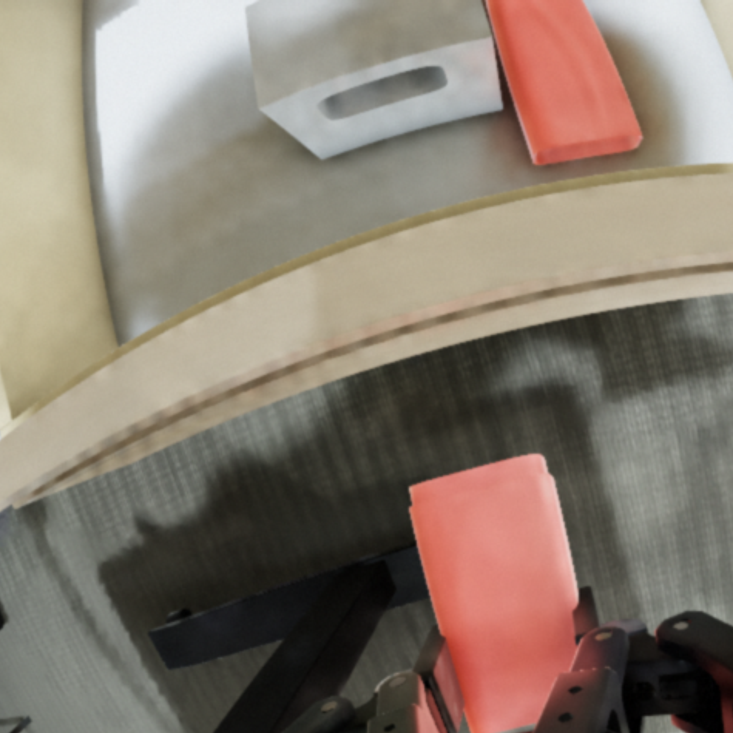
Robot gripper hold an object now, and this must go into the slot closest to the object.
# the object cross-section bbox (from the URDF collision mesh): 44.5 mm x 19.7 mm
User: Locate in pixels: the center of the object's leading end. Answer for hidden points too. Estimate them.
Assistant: [476, 472]

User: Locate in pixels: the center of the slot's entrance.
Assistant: [382, 92]

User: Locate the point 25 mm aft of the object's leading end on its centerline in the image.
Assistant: [494, 551]

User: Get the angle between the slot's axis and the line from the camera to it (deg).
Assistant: 59°

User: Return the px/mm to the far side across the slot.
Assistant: 1.3

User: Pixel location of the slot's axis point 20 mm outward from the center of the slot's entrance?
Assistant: [392, 135]

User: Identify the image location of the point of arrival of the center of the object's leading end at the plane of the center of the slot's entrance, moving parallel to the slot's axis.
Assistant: [381, 57]

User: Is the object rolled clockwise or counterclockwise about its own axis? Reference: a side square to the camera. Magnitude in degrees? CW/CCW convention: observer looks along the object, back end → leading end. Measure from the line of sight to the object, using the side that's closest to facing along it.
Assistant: counterclockwise, 15°

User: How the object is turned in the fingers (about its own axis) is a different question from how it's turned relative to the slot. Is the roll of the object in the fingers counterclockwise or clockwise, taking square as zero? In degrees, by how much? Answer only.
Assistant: counterclockwise, 6°

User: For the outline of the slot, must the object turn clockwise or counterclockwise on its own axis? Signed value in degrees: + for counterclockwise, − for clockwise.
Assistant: -7

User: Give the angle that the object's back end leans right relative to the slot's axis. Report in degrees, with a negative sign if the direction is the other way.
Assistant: 0

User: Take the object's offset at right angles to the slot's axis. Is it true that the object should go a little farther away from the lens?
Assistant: Yes

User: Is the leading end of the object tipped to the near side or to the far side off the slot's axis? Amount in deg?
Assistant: far side, 18°

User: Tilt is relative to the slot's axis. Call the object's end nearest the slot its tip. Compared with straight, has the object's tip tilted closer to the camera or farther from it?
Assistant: Farther from the camera.

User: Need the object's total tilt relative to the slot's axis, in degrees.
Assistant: 18°
